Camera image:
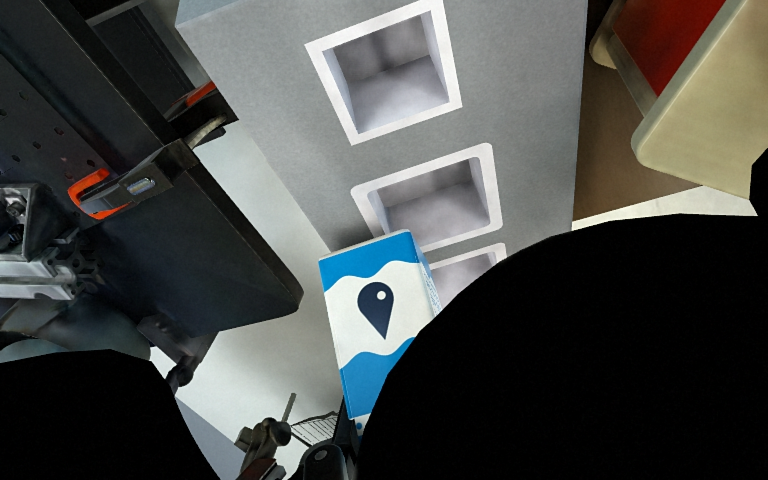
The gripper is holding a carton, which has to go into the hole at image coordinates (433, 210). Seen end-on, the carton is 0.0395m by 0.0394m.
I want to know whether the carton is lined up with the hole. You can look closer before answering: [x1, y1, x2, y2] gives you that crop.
[160, 30, 550, 420]
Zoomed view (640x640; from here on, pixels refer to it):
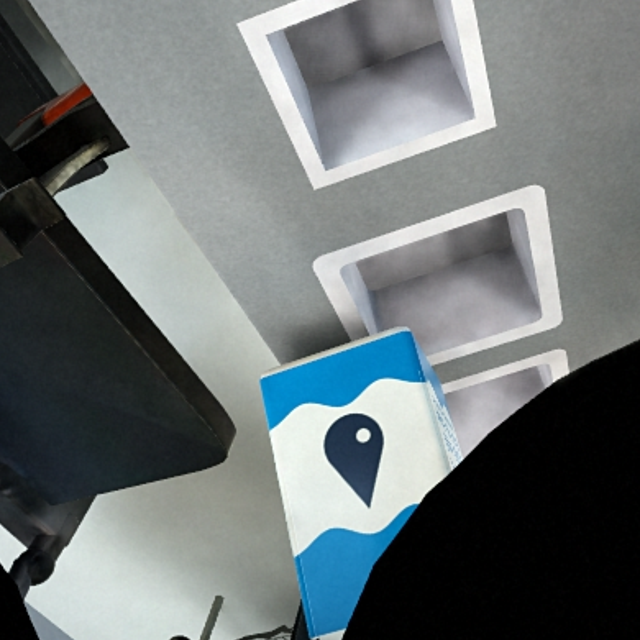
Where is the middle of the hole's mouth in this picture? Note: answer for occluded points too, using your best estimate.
(448, 295)
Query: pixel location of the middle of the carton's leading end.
(352, 372)
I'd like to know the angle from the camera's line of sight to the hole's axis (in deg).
51 degrees
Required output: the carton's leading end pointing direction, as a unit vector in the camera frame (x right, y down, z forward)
[-0.23, -0.87, 0.44]
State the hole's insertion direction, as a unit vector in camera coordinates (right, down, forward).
[-0.17, -0.78, 0.61]
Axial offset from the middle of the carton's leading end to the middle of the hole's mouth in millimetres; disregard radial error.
6 mm
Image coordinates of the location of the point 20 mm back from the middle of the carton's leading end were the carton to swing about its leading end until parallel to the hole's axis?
(365, 437)
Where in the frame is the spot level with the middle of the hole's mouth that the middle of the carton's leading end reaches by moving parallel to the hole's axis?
(348, 353)
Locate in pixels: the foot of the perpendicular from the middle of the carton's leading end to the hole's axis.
(454, 314)
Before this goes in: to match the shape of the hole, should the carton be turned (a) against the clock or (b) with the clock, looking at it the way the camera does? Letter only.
b
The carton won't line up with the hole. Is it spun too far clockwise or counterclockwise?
It's spun 2° too far counterclockwise.
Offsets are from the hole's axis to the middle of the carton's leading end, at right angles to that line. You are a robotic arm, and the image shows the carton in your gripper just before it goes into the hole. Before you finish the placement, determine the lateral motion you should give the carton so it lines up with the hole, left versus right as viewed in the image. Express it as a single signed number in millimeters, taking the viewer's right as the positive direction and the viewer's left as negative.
+29 mm
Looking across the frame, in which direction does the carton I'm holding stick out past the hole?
To the left.
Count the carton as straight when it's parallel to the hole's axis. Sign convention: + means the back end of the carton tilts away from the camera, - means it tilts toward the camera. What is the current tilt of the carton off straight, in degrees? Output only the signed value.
+11
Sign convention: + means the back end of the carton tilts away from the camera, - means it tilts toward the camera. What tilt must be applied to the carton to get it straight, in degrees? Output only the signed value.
-11
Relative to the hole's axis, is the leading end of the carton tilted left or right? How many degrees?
left, 1 degree
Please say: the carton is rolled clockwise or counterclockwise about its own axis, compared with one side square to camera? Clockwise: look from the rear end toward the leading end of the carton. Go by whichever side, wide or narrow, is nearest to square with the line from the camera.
counterclockwise
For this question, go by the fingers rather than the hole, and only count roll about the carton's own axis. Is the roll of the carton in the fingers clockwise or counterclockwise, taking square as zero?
counterclockwise
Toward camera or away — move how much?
13 mm toward the camera.
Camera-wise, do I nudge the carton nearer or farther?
nearer
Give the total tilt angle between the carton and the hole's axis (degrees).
12 degrees
